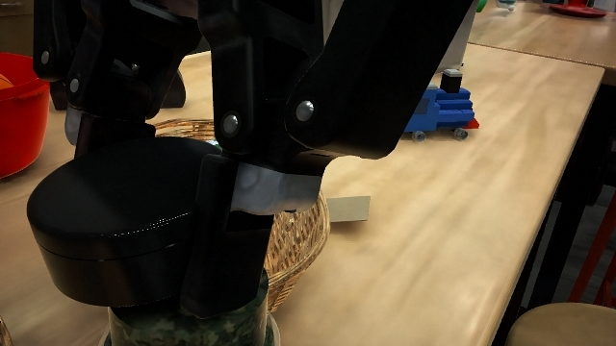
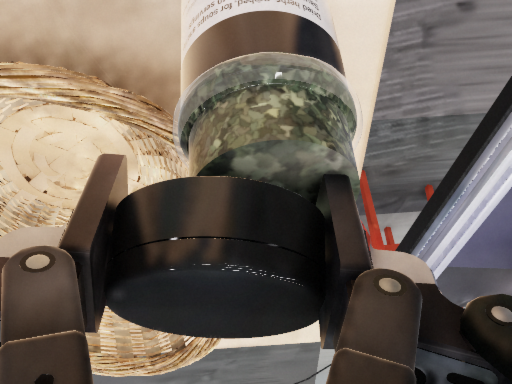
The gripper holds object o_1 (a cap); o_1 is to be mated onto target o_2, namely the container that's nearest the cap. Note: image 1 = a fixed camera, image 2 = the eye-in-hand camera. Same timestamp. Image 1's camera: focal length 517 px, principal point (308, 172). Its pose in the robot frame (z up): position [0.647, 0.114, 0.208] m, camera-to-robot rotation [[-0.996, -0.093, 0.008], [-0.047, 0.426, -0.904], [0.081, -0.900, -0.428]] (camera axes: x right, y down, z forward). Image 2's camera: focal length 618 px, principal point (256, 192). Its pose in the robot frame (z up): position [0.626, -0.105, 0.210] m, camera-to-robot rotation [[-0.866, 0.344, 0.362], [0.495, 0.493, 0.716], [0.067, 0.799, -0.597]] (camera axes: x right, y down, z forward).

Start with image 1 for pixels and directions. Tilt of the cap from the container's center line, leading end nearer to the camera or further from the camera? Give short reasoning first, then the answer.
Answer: If it were straight, the cap would be seen about 57° from end-on
It's seen about 56° from end-on
Its back end leans 57 - 56 = 1° nearer to the camera, so its leading end points further from the camera
So: Further
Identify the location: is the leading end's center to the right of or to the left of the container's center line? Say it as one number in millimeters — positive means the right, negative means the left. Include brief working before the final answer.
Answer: Leading end at (150, 241), container at (190, 281)
Gap along the axis ≈ 7.6 mm
Pushed straight on, it lands at (151, 264)
Its miss has a component of 38.0 px to the left
Scale that way ≈ 3.86 px/mm
Offset = 38.0 / 3.86 = 9.8 mm
So: -9.8
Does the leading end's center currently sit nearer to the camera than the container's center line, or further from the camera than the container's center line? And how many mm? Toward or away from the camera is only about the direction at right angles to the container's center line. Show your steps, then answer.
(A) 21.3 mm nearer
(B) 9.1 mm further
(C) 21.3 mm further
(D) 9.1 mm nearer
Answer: Image 1: leading end at (150, 241), container at (190, 281)
Image 2: leading end at (220, 228), container at (274, 196)
Let g be the gap along the axis, d the offset away from image 1's camera, and s the offset to the right in image 1
s ≈ -9.8 mm
In image 1 it looks 11.3 mm out along the axis: 0.79 g + 0.61 d + 0.03 s = 11.3
In image 2 it looks 6.1 mm out along the axis: 0.81 g - 0.44 d - 0.4 s = 6.1
Solving: g = 7.6 mm, d = 9.1 mm
So: B
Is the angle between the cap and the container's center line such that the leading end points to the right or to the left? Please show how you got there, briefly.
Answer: Leading end at (150, 241)
10 mm back along its center line: (141, 209)
If it were straight, that would be at (148, 208)
The difference has a component of 6.6 px to the left
At about 4.06 px/mm, that's 6.6 / 4.06 = 1.6 mm
Its back end leans asin(1.6 / 10) = 9° that way, so its leading end points to the right
So: Right
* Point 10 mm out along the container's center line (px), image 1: (189, 249)
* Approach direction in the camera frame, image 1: [-0.08, 0.90, 0.43]
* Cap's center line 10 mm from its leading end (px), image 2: (218, 268)
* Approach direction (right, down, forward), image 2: [-0.07, -0.80, 0.60]
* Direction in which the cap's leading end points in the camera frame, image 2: [0.02, -0.88, 0.48]
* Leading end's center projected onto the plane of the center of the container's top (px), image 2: (219, 202)
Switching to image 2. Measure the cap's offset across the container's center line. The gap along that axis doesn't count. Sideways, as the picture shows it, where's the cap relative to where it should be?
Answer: Too far left
